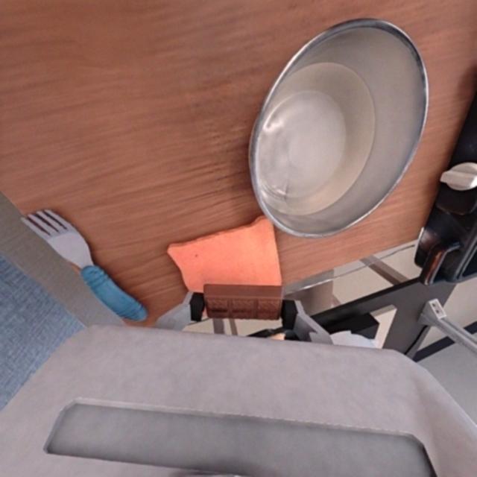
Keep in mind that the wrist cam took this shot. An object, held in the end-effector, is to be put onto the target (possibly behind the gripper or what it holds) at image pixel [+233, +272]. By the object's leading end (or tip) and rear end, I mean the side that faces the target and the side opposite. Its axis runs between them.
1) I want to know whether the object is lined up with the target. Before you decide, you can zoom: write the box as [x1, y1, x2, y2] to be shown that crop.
[90, 190, 290, 390]
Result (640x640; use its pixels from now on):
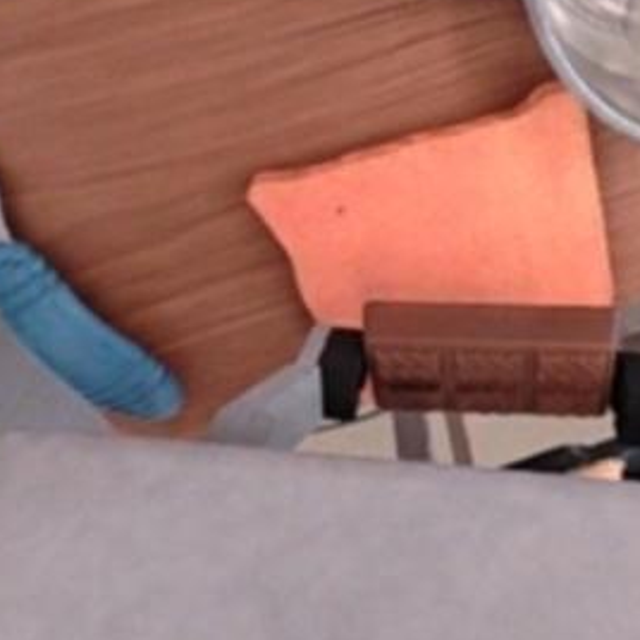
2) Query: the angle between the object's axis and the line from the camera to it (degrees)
49
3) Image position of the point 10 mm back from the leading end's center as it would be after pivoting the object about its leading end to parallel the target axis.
(499, 377)
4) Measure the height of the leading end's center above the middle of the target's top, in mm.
38.8
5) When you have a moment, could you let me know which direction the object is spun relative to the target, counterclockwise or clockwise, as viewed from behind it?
Clockwise
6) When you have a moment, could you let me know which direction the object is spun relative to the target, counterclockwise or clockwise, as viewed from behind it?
Clockwise
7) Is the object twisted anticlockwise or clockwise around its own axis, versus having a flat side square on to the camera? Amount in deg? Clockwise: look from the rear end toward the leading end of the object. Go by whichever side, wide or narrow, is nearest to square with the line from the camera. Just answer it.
3° anticlockwise
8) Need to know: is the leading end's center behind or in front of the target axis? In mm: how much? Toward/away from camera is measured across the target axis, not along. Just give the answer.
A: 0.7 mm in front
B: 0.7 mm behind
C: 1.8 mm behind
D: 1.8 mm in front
D
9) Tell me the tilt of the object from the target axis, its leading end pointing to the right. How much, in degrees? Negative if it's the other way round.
16
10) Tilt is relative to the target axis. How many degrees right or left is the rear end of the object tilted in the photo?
16° left.
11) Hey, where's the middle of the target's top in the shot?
(458, 265)
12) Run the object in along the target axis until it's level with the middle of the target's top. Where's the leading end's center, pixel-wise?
(461, 260)
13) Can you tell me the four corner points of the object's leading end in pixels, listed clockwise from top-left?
(362, 299), (619, 305), (608, 393), (376, 385)
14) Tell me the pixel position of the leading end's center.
(490, 348)
